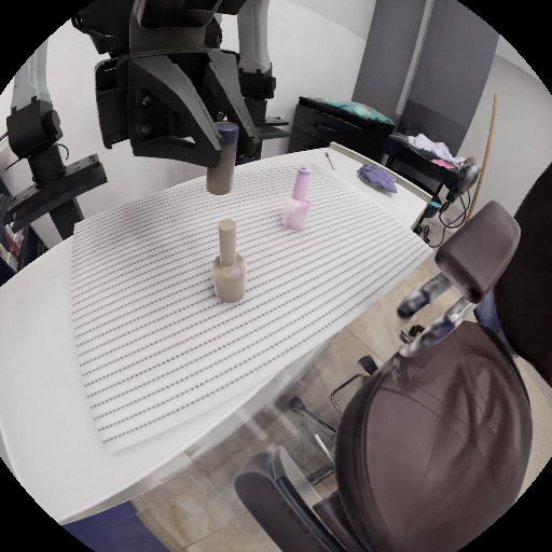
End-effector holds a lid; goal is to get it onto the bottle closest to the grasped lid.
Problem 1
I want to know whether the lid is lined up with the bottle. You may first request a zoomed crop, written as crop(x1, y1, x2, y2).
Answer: crop(150, 110, 300, 260)
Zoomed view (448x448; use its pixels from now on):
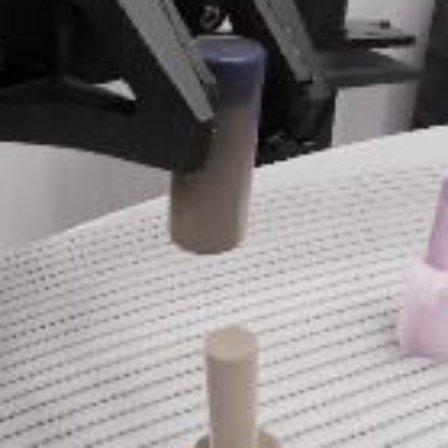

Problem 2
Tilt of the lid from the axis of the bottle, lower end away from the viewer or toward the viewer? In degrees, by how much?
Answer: Away, 6°

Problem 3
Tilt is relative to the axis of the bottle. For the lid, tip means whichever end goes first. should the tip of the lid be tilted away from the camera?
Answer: no

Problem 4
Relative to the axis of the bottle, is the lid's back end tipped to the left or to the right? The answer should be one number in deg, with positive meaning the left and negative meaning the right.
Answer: -4

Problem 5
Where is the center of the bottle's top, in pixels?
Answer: (231, 342)

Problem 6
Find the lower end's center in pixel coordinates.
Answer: (207, 234)

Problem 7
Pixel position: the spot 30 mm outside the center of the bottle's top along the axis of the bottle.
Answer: (231, 218)

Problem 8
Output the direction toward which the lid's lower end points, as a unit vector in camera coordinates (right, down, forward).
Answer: [-0.21, 0.55, 0.81]

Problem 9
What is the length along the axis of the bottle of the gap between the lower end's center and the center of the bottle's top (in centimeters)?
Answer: 2.57 cm

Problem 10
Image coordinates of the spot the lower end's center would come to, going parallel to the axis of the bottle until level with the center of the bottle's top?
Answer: (209, 338)

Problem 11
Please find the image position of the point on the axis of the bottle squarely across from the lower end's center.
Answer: (231, 237)
